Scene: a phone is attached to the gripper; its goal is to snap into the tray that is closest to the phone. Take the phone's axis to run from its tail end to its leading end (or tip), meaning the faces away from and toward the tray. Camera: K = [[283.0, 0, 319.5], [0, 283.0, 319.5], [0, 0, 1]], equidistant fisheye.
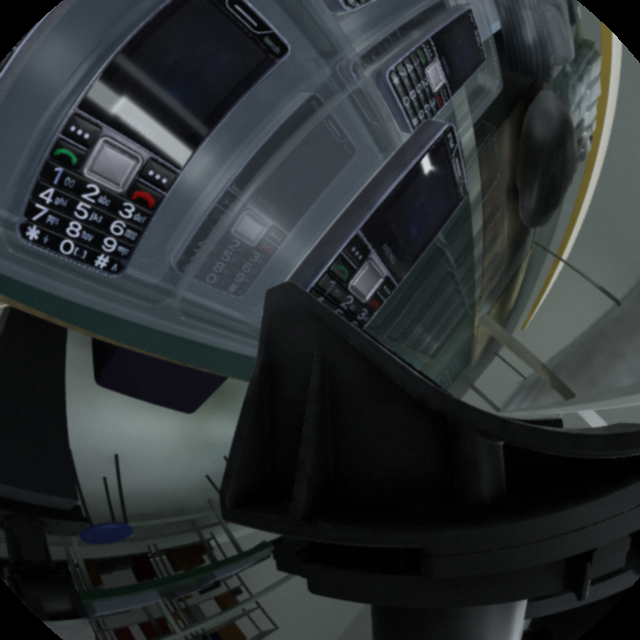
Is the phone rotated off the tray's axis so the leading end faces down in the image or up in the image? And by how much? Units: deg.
down, 1°

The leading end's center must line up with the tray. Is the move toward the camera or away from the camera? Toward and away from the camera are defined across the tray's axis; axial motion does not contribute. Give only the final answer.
toward

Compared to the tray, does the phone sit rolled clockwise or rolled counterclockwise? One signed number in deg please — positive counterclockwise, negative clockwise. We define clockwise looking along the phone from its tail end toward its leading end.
-1

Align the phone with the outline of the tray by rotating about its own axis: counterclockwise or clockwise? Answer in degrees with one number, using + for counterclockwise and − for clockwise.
1

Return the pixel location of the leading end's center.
[371, 233]

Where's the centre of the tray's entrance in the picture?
[314, 229]

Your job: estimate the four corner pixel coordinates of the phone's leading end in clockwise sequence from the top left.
[425, 115], [446, 185], [319, 344], [255, 315]

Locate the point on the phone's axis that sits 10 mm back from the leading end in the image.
[387, 242]

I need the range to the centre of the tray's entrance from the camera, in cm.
14.9 cm

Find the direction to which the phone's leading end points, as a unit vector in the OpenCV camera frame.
[-0.59, -0.56, 0.58]

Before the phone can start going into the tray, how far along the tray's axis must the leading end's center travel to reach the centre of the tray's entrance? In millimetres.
30 mm

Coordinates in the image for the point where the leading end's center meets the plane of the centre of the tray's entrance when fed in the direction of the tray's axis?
[330, 211]

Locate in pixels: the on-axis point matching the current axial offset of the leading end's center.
[353, 254]

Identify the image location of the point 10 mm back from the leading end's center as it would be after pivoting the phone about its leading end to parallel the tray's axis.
[387, 243]
